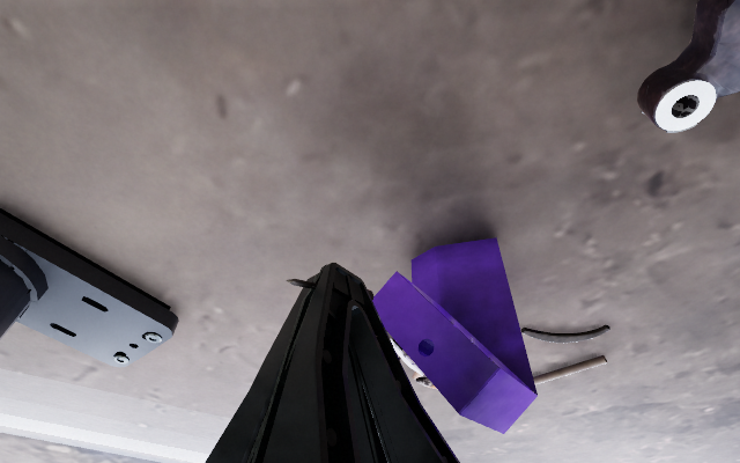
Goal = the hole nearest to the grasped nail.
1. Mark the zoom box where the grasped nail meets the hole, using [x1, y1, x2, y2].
[270, 240, 440, 410]
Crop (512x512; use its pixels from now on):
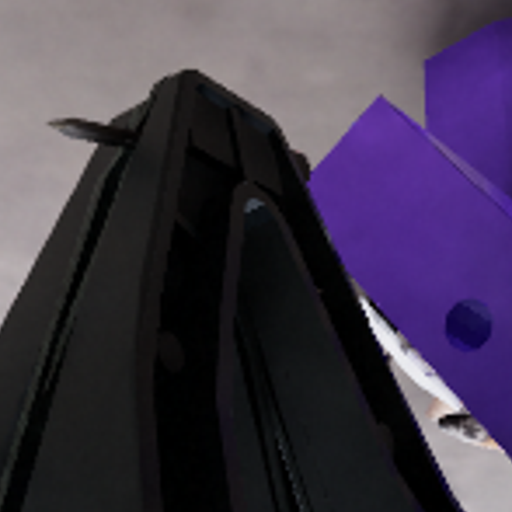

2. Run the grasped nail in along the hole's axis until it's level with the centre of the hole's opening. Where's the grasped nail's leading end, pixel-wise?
(442, 270)

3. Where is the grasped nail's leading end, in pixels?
(293, 172)

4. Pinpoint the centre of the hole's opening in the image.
(468, 324)

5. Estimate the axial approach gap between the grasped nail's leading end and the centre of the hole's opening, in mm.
30 mm

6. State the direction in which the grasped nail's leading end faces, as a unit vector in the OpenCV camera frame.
[0.55, 0.23, 0.81]

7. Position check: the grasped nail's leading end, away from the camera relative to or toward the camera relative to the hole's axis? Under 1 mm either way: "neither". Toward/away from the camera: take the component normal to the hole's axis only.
Away

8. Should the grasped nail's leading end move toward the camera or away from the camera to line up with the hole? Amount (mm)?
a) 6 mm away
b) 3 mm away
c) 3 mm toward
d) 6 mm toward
d

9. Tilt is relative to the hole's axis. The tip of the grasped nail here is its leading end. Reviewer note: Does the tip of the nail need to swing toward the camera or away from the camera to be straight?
The tip needs to swing 9° toward the camera.

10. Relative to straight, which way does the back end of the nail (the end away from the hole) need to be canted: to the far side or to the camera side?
Far side

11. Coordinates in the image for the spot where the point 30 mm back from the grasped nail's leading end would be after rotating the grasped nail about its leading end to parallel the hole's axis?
(86, 35)

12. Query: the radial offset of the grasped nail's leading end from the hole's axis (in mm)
7 mm
